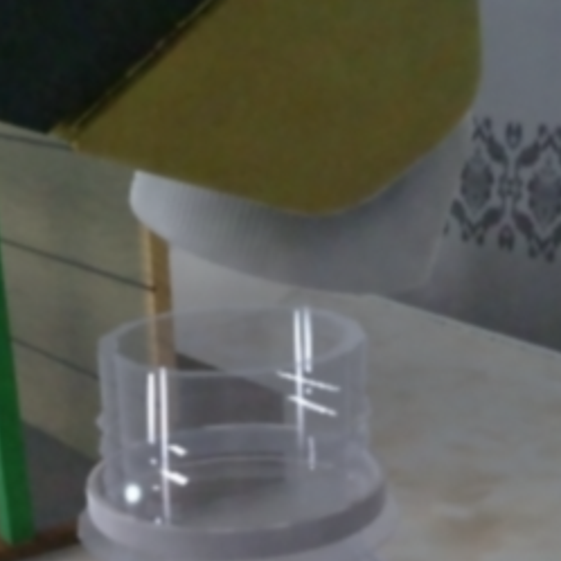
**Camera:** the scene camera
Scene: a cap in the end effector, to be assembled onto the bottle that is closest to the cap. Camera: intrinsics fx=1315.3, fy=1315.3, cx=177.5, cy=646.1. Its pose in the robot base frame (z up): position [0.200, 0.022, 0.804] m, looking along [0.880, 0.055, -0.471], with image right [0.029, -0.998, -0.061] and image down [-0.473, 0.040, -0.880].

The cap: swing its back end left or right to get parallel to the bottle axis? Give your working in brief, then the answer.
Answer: Lower end at [281, 232]
10 mm back along its center line: [307, 130]
If it were straight, that would be at [278, 126]
The difference has a component of 28.0 px right
At about 10.46 px/mm, that's 28.0 / 10.46 = 2.7 mm
Its back end leans asin(2.7 / 10) = 16° that way, so its lower end points left
So: Left
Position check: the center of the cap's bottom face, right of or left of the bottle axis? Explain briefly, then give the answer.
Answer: Lower end at [281, 232], bottle at [229, 337]
Gap along the axis ≈ 8.0 mm
Pushed straight on, it lands at [283, 313]
Its miss has a component of 54.4 px right
Scale that way ≈ 10.0 px/mm
Offset = 54.4 / 10.0 = 5.4 mm
So: Right
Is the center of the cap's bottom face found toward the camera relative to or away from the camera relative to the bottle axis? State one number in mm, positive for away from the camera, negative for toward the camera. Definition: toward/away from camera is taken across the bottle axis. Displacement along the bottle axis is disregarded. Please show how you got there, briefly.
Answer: Lower end at [281, 232], bottle at [229, 337]
Gap along the axis ≈ 8.0 mm
Pushed straight on, it lands at [283, 313]
Its miss has a component of 21.4 px away from the camera
Scale that way ≈ 2.58 px/mm
Offset = 21.4 / 2.58 = 8.3 mm
So: +8.3
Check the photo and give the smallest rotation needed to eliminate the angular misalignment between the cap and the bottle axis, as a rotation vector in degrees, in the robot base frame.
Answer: [-15, 6, 0]
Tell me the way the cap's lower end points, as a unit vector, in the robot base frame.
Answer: [0.11, 0.27, -0.96]
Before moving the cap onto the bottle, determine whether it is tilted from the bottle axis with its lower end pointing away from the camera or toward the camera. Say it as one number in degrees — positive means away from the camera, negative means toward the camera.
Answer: +6
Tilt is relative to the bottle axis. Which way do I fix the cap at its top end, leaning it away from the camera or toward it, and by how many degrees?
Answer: Away from the camera, 6°
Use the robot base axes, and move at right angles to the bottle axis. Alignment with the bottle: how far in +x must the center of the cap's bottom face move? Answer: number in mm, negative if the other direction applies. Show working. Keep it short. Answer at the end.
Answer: Move right ≈ -5.4 mm, along [-0.02, -1.00, 0.00]
Move away from the camera ≈ -8.3 mm, along [1.00, -0.02, 0.00]
x: -5.4 × -0.02 + -8.3 × 1.0 = -8.2 mm
So: -8.2
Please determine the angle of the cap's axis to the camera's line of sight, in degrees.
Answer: 74 degrees
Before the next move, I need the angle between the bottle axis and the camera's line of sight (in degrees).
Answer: 75 degrees
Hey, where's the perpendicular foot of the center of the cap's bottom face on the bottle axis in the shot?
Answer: [225, 253]
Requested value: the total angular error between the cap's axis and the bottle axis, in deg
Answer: 17 degrees
